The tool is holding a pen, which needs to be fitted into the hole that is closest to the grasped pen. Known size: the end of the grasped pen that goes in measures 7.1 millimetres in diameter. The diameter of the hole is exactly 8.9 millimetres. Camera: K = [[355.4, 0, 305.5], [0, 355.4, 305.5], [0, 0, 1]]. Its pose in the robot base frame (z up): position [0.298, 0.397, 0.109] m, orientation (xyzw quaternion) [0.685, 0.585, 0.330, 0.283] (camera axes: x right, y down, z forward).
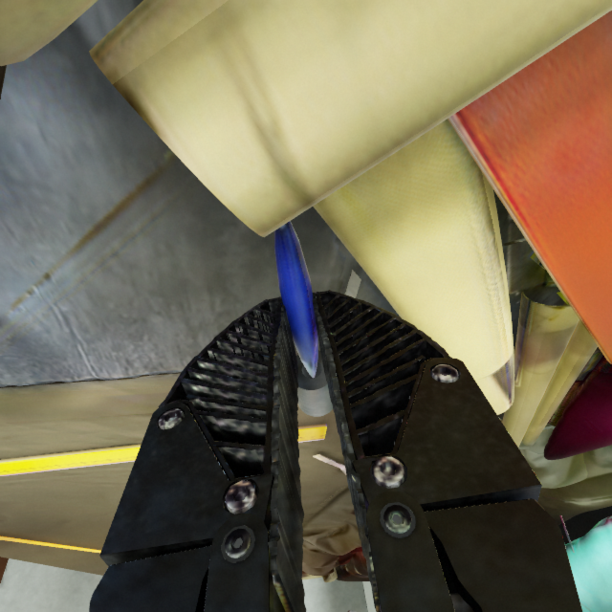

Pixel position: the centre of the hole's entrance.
x=311, y=369
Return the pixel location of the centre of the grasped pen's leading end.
x=313, y=376
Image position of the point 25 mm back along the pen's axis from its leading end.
x=307, y=346
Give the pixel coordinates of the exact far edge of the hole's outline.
x=310, y=360
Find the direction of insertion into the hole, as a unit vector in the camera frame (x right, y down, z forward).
[0.10, 0.61, 0.78]
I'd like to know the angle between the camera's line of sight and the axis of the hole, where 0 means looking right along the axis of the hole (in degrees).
28
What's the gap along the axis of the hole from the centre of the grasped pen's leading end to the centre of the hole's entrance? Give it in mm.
4.2 mm
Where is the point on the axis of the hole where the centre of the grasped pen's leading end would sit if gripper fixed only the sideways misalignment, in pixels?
x=311, y=364
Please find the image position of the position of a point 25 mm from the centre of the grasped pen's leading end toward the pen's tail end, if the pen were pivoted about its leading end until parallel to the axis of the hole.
x=307, y=345
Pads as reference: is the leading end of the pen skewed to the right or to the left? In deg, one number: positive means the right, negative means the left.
-1
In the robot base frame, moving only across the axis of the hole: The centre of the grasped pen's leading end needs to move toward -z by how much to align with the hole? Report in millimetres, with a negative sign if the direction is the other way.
5.8
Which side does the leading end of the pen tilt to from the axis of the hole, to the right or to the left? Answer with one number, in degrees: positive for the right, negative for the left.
0
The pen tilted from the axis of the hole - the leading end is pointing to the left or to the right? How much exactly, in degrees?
0 degrees
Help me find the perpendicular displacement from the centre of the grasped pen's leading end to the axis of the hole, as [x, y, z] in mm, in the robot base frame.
[0.0, -0.1, -5.8]
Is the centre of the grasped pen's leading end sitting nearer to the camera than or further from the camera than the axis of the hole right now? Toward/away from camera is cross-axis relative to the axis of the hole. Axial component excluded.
Nearer
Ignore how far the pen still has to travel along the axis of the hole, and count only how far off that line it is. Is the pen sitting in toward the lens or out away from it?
in
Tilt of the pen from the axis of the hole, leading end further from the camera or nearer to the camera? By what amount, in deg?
1 degree further
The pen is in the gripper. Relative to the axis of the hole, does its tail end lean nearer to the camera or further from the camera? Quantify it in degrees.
1 degree nearer
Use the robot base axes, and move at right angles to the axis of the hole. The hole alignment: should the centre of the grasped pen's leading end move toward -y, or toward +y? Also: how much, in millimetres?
0.1 mm -y
